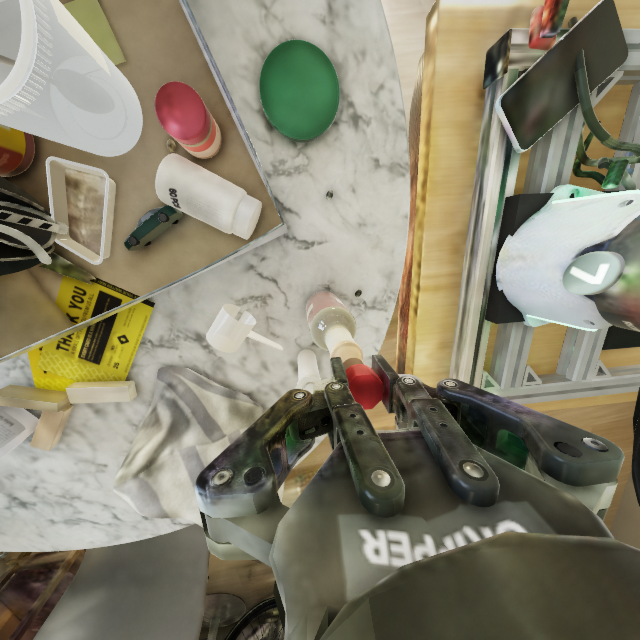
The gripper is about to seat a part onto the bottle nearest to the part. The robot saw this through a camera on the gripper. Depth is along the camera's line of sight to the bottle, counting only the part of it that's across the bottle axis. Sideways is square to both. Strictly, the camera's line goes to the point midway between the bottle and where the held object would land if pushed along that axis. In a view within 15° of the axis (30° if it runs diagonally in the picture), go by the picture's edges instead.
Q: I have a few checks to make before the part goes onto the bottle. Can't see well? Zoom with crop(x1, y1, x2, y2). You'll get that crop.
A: crop(310, 320, 410, 420)
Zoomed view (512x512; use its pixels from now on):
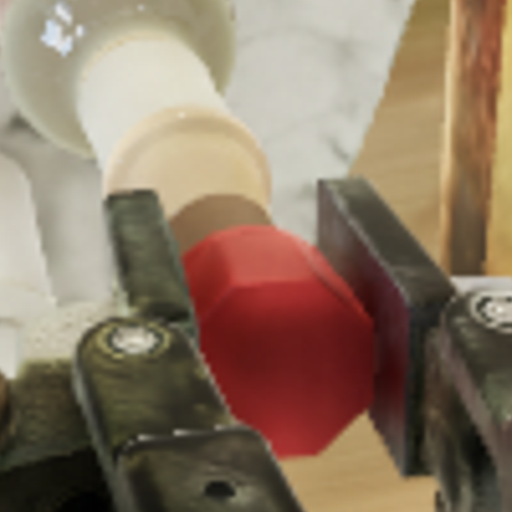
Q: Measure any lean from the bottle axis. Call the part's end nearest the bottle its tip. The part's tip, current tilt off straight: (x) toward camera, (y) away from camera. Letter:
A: y
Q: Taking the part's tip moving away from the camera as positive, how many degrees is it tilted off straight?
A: 5°
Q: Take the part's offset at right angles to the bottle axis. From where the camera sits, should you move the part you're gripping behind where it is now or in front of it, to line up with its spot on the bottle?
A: Behind
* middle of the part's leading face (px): (249, 312)
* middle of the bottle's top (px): (217, 249)
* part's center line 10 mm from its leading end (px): (268, 351)
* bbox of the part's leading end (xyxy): [156, 224, 342, 397]
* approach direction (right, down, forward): [-0.11, -0.30, 0.95]
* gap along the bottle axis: 19.1 mm
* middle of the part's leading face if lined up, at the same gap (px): (253, 322)
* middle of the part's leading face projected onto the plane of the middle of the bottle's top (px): (214, 240)
